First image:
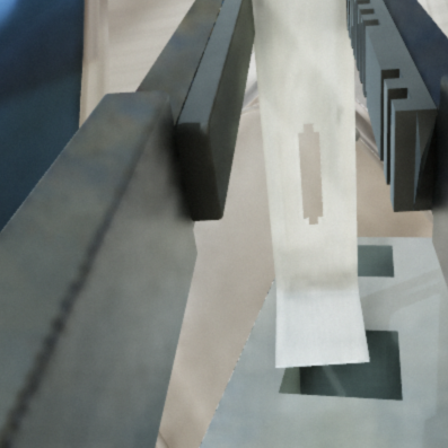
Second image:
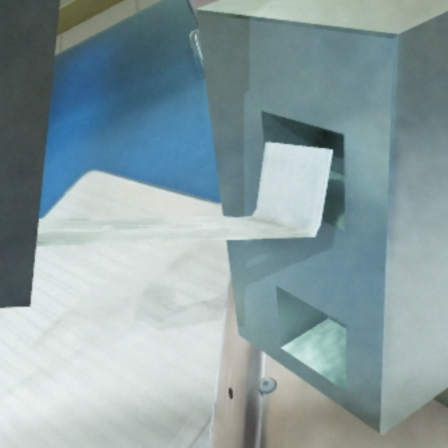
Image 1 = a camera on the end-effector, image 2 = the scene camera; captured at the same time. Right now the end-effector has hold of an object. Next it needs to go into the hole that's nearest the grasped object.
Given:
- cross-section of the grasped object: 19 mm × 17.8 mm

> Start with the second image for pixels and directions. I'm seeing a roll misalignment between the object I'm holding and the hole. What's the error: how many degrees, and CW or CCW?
9° CCW

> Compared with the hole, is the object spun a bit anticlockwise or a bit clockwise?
anticlockwise

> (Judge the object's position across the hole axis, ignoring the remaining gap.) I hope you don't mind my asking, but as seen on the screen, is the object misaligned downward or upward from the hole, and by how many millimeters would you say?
Downward, 2.5 mm

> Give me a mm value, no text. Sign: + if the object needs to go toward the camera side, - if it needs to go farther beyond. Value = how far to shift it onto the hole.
-4.1

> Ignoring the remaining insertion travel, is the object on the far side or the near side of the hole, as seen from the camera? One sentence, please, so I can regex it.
It is on the near side.

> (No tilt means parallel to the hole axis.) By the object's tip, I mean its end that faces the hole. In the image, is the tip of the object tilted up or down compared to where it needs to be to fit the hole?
down

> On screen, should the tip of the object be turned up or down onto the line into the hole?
up

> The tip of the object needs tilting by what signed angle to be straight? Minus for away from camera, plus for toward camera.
+12°

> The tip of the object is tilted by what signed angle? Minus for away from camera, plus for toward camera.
-12°
